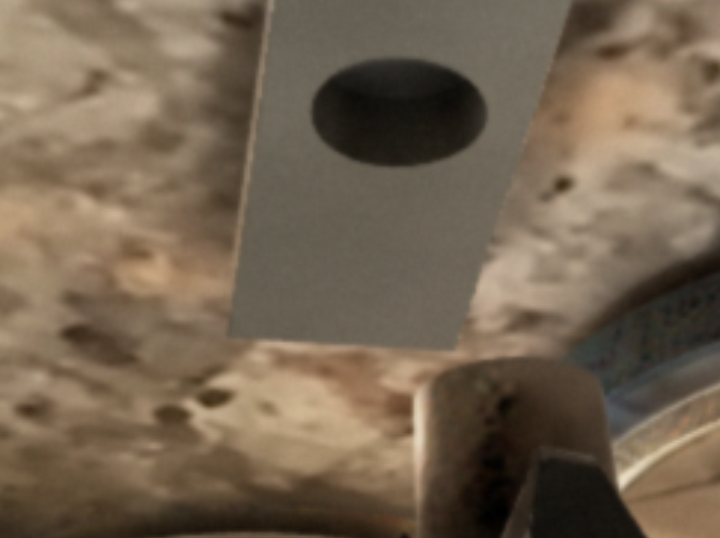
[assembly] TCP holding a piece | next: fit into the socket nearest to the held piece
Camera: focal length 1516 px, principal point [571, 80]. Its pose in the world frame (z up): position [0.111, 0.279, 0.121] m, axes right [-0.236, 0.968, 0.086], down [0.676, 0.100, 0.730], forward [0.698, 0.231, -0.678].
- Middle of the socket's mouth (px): [399, 114]
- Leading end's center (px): [509, 398]
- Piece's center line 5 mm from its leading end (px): [512, 450]
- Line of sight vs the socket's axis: 48°
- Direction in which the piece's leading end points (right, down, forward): [-0.09, -0.80, 0.60]
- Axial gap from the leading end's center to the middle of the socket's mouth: 34.9 mm
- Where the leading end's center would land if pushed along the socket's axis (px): [489, 110]
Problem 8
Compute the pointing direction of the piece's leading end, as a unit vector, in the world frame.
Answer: [-0.10, -0.03, -0.99]
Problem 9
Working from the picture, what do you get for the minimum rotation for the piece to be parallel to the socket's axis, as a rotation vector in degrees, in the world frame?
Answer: [1, -6, 0]
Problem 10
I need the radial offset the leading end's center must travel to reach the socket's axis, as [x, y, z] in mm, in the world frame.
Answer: [2.0, -9.3, 0.0]
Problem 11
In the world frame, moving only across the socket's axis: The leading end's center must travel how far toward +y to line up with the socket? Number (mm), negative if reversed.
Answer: -9.3
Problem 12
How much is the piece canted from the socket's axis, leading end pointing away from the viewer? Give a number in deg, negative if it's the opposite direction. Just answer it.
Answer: -6
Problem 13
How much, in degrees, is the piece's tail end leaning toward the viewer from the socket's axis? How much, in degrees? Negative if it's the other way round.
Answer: -6
